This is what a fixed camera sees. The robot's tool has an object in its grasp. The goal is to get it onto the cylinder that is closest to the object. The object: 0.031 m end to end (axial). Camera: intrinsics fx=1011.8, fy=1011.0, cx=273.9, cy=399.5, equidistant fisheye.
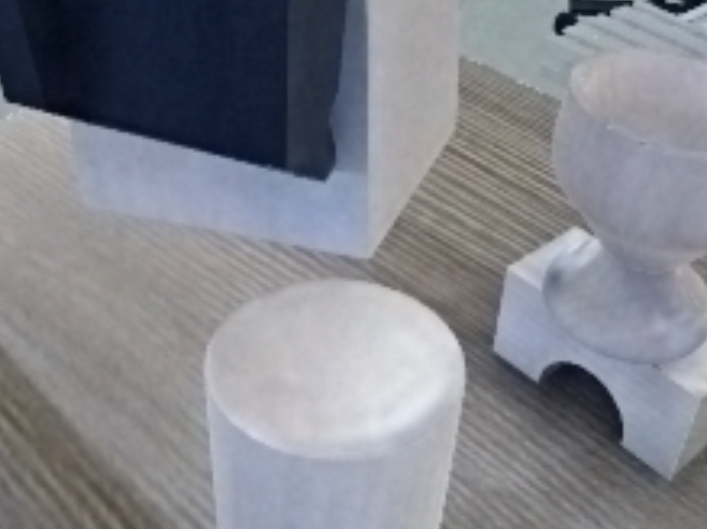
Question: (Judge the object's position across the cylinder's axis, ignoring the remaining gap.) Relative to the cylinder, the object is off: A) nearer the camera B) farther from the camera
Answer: B
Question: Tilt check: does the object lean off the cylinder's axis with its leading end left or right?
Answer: Right
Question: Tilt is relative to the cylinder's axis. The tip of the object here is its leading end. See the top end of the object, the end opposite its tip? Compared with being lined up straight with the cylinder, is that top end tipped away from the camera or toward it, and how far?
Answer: Away from the camera, 5 degrees.
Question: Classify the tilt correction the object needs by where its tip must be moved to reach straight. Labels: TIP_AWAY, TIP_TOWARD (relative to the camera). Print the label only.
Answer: TIP_AWAY
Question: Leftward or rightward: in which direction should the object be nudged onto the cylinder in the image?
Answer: Rightward
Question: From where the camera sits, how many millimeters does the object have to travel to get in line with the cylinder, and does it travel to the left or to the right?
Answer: 6.1 mm, to the right
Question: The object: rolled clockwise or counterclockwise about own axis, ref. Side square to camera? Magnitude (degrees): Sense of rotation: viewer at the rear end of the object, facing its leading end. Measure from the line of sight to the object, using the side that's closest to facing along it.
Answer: 25° clockwise
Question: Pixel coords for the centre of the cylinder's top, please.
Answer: [335, 357]
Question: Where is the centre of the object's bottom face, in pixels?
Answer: [280, 164]
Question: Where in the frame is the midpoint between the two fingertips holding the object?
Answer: [264, 72]
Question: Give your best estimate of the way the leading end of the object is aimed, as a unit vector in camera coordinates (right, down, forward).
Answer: [0.05, 0.76, 0.65]
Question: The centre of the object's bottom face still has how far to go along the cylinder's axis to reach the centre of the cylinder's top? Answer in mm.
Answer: 22.9 mm
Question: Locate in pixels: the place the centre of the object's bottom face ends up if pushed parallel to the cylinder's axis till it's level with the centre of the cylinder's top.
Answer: [282, 332]
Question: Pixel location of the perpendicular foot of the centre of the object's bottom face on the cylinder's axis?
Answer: [341, 187]
